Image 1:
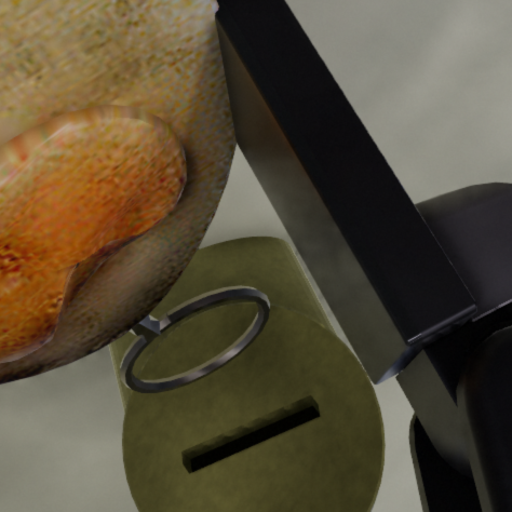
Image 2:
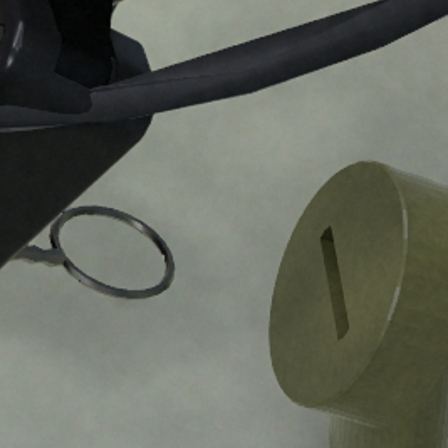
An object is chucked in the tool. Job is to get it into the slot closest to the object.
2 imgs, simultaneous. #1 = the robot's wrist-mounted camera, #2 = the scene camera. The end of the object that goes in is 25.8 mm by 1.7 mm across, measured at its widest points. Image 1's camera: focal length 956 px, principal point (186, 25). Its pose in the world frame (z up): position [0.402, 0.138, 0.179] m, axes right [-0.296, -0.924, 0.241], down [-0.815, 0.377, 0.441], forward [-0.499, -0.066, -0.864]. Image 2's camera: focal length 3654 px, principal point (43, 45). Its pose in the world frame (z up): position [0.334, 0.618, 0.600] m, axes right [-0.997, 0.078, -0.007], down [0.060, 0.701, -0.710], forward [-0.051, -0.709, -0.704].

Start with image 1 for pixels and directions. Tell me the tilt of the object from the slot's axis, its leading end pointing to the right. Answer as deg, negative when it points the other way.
+4

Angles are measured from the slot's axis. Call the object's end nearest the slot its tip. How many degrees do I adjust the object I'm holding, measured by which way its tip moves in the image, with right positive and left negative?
-4°

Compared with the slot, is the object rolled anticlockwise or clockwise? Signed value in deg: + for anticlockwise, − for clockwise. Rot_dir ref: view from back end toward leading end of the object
+6

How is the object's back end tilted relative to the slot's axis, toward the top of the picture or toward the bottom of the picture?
Up

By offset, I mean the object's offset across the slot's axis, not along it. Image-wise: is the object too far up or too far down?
Too far up

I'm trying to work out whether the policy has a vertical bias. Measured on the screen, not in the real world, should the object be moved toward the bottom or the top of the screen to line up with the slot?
Bottom

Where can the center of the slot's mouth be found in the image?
(250, 434)

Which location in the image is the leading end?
(212, 368)

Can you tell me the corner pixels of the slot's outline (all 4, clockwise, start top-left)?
(178, 452), (313, 393), (322, 415), (186, 475)

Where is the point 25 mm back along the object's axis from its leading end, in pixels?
(180, 311)

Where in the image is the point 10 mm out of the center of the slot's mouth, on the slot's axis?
(246, 426)

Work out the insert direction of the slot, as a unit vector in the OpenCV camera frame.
[0.14, 0.50, 0.85]

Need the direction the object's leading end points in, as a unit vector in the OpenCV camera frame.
[0.21, 0.60, 0.77]

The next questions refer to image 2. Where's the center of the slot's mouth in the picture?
(334, 282)

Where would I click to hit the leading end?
(174, 262)

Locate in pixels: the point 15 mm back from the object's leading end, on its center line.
(102, 250)

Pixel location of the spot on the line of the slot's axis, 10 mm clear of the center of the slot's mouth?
(291, 269)

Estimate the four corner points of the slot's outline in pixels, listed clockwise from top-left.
(330, 223), (349, 330), (338, 343), (319, 236)

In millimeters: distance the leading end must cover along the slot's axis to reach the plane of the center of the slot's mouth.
33 mm

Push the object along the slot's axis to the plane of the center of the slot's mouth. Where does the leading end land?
(317, 306)

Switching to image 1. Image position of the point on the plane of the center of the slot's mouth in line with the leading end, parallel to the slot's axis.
(232, 401)
